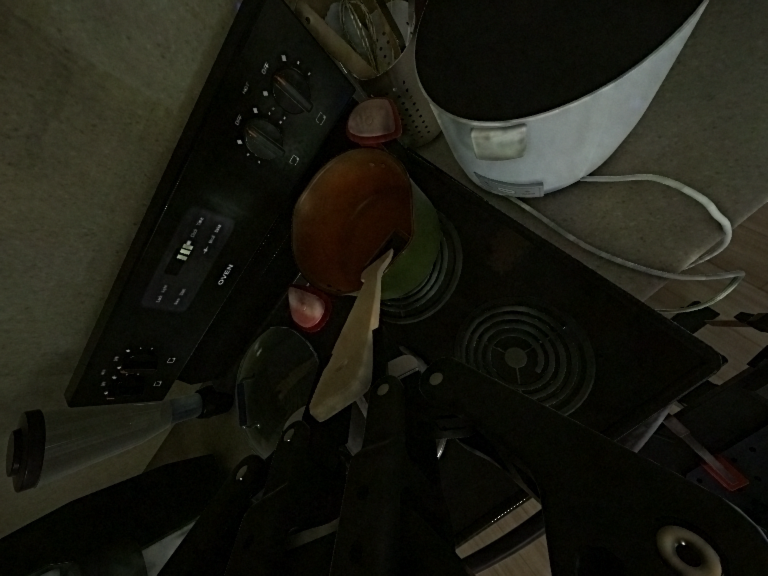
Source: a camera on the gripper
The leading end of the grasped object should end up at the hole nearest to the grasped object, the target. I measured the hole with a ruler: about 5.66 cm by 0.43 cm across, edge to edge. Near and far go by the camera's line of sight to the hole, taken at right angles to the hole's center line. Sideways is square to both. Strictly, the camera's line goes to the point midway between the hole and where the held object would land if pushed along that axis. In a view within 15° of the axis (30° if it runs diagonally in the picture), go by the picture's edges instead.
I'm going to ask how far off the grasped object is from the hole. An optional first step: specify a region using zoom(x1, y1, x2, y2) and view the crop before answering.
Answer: zoom(280, 200, 430, 350)
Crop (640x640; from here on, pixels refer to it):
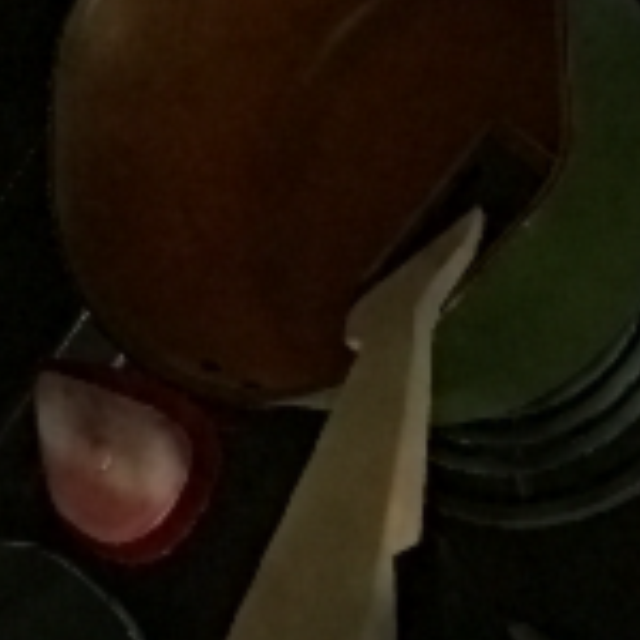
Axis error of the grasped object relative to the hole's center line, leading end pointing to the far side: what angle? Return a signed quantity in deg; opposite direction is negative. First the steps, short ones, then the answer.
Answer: Leading end at (419, 254)
50 mm back along its center line: (411, 282)
If it were straight, that would be at (399, 306)
The difference has a component of 26.1 px to the near side
At about 2.96 px/mm, that's 26.1 / 2.96 = 8.8 mm
Its rear end leans asin(8.8 / 50) = 10° that way, so its leading end points to the far side
Final answer: +10
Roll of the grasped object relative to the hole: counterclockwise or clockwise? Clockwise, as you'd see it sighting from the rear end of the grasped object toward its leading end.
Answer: Clockwise
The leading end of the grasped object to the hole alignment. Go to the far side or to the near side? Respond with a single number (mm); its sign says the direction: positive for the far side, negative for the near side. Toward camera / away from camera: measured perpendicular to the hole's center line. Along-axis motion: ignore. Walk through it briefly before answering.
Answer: Leading end at (419, 254), hole at (432, 225)
Gap along the axis ≈ 21.1 mm
Pushed straight in, it lands at (427, 236)
Its miss has a component of 11.7 px to the far side
Scale that way ≈ 2.55 px/mm
Offset = 11.7 / 2.55 = 4.6 mm
Final answer: -4.6
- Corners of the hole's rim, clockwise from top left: (475, 164), (484, 171), (391, 284), (382, 277)
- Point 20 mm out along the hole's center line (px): (425, 242)
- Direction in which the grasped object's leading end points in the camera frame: [0.03, -0.28, 0.96]
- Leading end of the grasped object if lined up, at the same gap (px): (425, 243)
